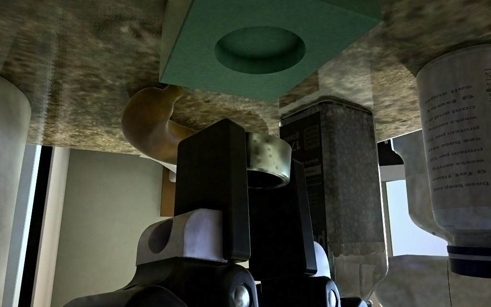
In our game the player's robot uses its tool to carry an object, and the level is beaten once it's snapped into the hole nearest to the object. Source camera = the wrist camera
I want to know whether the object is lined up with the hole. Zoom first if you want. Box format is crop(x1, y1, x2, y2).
crop(160, 0, 410, 250)
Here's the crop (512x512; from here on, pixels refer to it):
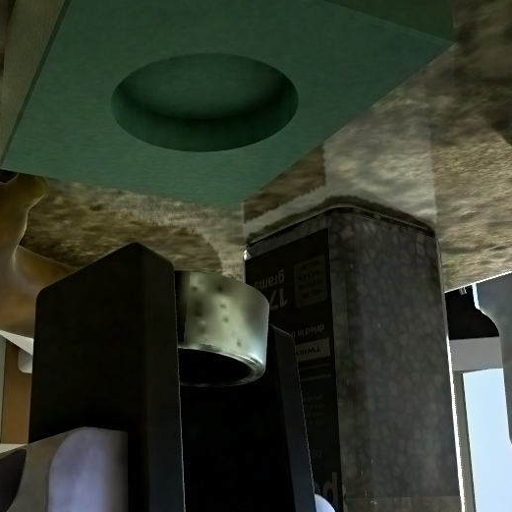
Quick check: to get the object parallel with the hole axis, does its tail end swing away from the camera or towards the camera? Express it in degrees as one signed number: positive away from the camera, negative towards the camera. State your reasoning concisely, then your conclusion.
If it were straight, the object would be seen about 75° from end-on
It's seen about 69° from end-on
Its tail end leans 75 - 69 = 6° towards the camera, so its leading end points away from the camera
Answer: 6
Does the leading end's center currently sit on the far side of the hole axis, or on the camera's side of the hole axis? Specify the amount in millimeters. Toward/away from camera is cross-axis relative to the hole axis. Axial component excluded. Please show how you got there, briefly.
Leading end at (192, 300), hole at (204, 109)
Gap along the axis ≈ 30.5 mm
Pushed straight in, it lands at (191, 123)
Its miss has a component of 14.1 px away from the camera
Scale that way ≈ 3.14 px/mm
Offset = 14.1 / 3.14 = 4.5 mm
Answer: Far side, 4.5 mm
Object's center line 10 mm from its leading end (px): (186, 361)
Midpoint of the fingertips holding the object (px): (175, 310)
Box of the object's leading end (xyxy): [117, 269, 269, 325]
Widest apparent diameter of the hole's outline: 188 px
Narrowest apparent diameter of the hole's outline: 99 px
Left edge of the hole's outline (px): (111, 110)
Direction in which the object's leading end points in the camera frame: [0.10, -0.94, 0.33]
